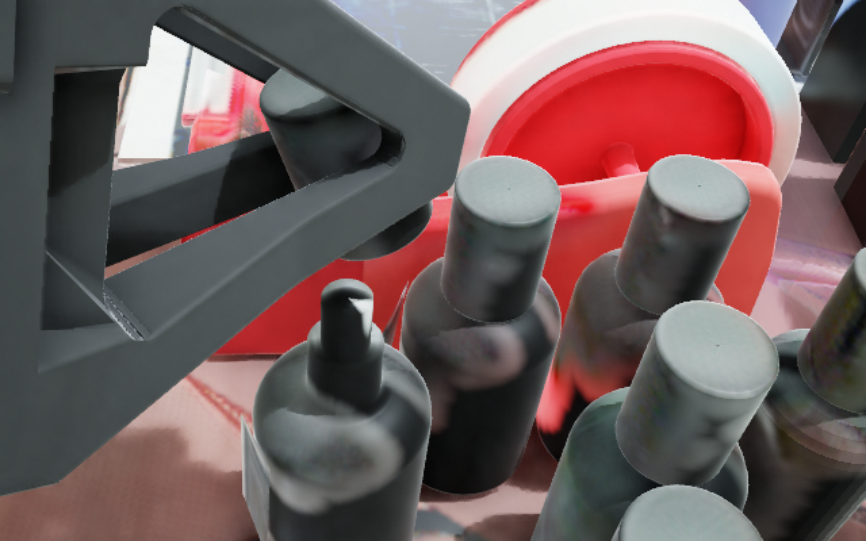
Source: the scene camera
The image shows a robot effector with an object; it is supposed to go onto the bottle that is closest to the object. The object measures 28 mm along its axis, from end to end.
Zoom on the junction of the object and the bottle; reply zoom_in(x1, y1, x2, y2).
zoom_in(160, 0, 530, 370)
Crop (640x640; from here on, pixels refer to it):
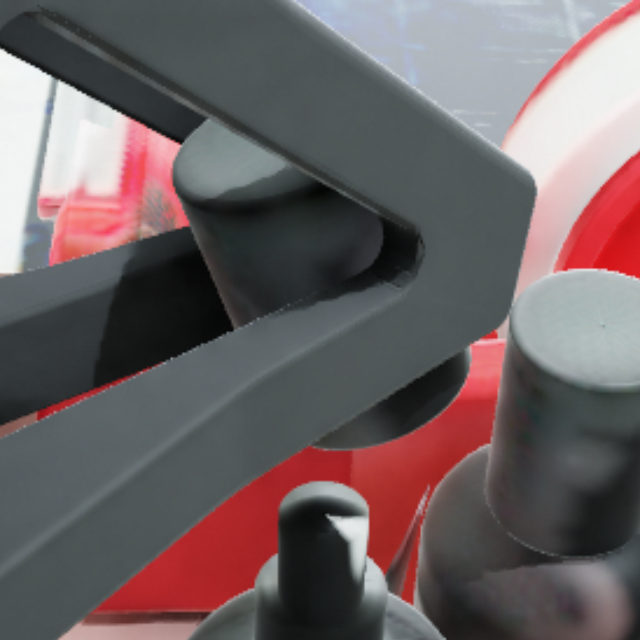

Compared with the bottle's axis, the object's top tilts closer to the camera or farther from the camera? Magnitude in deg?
4 degrees farther

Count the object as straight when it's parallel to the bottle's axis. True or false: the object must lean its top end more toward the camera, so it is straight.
True

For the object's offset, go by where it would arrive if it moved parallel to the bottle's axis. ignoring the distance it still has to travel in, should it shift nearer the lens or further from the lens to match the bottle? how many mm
nearer the lens, 9.3 mm

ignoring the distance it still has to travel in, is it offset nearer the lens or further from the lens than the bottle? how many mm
further from the lens, 9.3 mm

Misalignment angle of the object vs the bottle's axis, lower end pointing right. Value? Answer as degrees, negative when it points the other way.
+19

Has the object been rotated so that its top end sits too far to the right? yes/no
no

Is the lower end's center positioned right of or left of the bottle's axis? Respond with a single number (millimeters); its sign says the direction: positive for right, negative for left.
+4.1

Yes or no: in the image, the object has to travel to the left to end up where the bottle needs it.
Yes
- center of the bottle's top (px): (323, 513)
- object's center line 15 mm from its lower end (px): (326, 259)
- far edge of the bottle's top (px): (326, 480)
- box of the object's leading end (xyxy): [272, 316, 473, 453]
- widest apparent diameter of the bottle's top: 93 px
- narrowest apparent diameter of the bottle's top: 67 px
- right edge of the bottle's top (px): (370, 516)
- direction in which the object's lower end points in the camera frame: [0.23, 0.72, 0.65]
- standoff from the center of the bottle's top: 9.6 mm
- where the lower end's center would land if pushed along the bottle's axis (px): (367, 450)
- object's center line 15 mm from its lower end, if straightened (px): (379, 261)
